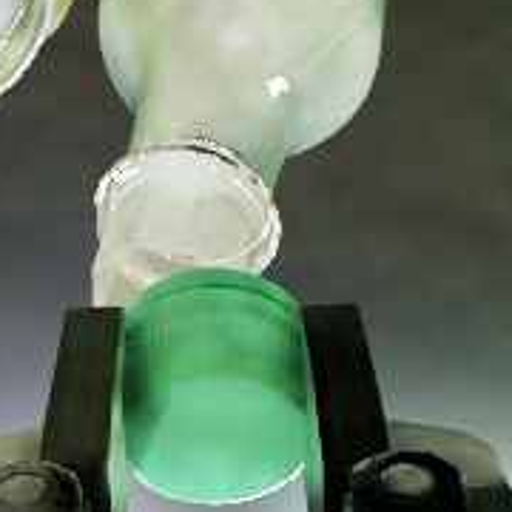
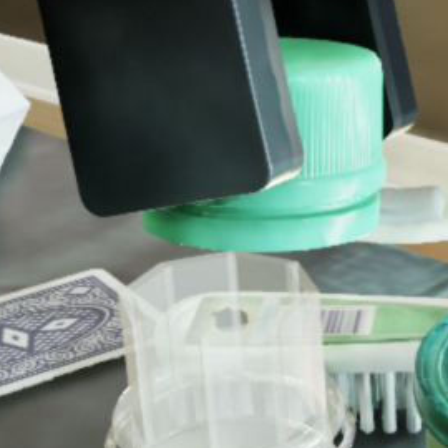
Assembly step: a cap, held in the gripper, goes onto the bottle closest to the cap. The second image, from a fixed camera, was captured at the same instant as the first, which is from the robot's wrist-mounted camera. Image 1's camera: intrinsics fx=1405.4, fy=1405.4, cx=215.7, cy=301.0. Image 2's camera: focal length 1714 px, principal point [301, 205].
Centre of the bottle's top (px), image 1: [164, 299]
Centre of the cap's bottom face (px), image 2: [260, 222]
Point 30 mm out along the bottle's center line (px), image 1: [117, 467]
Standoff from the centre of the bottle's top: 4.9 mm
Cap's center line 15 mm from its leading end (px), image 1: [215, 422]
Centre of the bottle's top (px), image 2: [217, 291]

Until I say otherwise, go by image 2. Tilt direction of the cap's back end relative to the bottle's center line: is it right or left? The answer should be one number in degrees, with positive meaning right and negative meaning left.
4

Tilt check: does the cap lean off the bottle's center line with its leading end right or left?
Left
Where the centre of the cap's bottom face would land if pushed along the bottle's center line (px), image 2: [263, 265]
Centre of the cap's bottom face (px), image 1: [213, 339]
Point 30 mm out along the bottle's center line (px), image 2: [192, 12]

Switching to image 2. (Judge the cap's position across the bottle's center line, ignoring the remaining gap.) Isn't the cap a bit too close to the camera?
No

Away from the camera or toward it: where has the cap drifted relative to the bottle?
Away from it
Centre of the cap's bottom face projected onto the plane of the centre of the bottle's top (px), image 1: [219, 314]

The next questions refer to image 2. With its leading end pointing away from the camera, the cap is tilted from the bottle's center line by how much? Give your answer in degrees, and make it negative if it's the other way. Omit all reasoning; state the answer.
-9

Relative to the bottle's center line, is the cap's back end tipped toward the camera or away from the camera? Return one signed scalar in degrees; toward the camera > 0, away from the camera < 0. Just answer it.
-9

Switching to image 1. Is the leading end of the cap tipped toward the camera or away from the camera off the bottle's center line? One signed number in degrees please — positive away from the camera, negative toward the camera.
3
